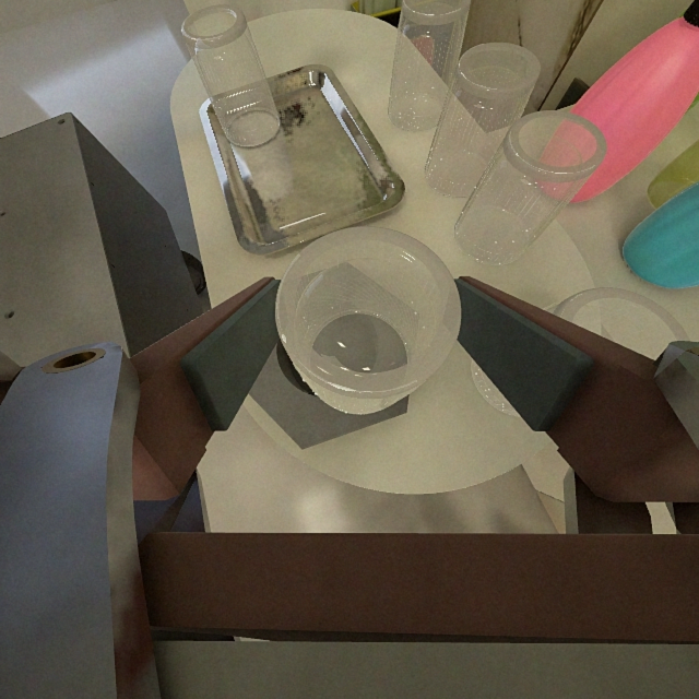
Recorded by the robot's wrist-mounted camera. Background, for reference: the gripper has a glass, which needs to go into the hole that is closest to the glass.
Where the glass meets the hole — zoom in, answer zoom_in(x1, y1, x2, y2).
zoom_in(150, 200, 490, 540)
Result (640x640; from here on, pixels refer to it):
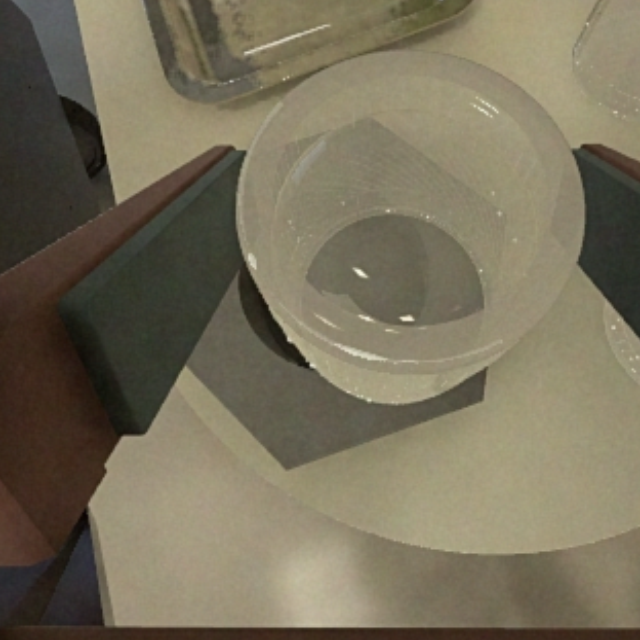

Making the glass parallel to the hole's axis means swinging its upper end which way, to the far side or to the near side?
Far side

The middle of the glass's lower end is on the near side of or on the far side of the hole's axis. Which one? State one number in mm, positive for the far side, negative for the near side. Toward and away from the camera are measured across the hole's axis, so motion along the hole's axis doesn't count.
-20.6

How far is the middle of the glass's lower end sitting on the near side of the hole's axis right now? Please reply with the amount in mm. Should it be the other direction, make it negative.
20.6

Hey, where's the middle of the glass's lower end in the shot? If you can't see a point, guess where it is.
(392, 299)

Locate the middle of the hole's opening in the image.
(333, 272)

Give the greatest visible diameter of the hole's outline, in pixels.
192

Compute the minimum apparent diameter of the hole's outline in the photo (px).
181

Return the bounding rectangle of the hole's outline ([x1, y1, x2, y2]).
[238, 187, 429, 370]

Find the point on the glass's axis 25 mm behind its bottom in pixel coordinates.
(395, 282)

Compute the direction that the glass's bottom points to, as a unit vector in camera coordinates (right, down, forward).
[0.00, 0.27, 0.96]

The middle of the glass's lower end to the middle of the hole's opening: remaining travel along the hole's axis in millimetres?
Can't tell exactly from this far: about 0 to 14 mm. A closer look would settle it.

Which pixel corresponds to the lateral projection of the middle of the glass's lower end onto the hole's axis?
(331, 269)

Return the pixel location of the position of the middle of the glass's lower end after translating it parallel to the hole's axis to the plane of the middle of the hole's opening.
(392, 302)

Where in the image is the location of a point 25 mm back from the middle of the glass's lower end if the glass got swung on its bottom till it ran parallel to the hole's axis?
(390, 282)
